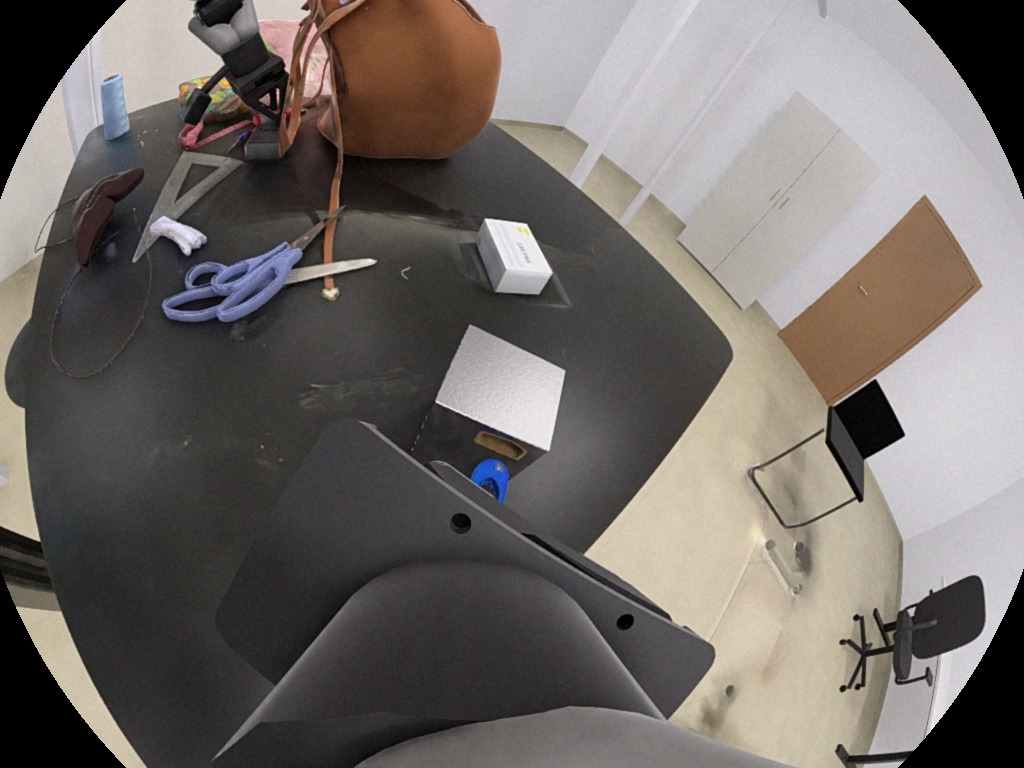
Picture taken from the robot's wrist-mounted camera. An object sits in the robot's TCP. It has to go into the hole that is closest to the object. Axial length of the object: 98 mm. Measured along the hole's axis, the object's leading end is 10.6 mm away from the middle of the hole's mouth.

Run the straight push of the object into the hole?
No. Swing the object's back end 4° to the far side, pivoting on its leading end. Then push it straight in.
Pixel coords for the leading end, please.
(495, 462)
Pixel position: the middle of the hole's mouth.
(501, 445)
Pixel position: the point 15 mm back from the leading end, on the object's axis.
(487, 487)
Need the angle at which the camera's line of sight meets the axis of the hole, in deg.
62°
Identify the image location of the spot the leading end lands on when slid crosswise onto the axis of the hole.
(496, 462)
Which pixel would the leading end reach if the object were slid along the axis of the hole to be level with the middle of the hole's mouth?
(500, 445)
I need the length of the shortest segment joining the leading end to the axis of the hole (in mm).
0 mm
